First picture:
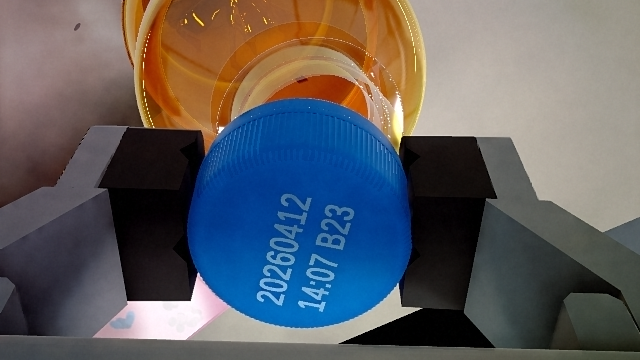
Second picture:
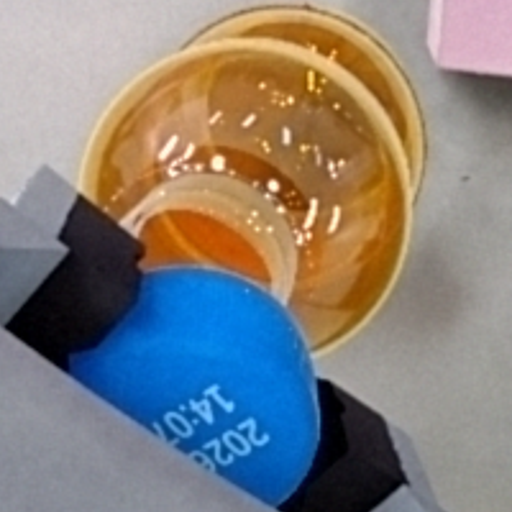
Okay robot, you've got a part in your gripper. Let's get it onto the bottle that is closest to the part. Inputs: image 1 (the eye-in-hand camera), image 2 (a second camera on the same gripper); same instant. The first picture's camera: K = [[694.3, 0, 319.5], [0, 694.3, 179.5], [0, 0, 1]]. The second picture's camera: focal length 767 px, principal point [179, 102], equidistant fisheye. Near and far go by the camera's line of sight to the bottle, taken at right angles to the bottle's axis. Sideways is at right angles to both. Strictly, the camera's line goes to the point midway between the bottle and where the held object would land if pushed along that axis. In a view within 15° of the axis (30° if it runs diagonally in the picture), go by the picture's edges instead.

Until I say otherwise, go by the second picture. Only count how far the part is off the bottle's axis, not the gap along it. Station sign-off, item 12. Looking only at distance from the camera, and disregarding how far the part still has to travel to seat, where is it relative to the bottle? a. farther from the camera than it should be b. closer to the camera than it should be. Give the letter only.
a
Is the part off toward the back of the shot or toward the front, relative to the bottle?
Toward the back
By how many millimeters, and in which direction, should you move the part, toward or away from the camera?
1.1 mm toward the camera
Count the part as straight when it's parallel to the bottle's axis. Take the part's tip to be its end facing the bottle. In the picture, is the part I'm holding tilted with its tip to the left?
Yes
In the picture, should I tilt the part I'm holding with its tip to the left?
No
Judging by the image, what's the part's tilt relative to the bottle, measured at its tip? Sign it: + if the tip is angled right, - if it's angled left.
-14°
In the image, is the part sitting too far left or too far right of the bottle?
Right
